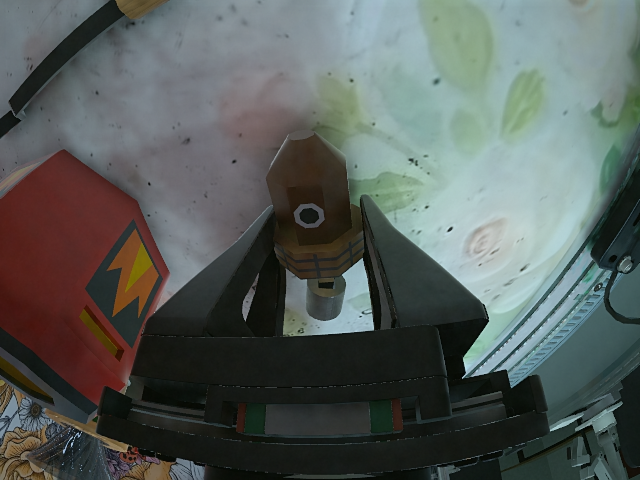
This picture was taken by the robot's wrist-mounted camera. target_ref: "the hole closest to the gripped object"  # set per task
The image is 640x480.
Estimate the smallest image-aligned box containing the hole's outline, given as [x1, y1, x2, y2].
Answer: [318, 275, 335, 289]
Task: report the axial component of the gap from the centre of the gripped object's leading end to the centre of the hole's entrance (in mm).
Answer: 2
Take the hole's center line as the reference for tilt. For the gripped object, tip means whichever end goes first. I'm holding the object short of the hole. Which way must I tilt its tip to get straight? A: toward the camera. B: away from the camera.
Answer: A
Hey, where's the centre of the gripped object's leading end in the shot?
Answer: (326, 277)
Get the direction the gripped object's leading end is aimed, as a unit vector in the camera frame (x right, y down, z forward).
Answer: [0.14, 0.75, 0.64]
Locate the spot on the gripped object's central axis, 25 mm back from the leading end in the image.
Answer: (319, 236)
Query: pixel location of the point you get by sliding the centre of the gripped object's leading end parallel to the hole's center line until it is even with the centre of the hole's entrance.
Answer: (326, 279)
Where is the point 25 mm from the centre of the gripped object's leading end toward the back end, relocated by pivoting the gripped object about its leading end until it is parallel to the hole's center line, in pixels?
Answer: (332, 235)
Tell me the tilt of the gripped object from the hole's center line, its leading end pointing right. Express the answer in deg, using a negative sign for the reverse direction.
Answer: 12
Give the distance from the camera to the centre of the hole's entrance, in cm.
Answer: 14.3 cm
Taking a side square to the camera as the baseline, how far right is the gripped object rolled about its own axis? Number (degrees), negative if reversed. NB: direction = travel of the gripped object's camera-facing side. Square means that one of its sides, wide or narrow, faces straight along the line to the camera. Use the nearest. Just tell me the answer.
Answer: -9
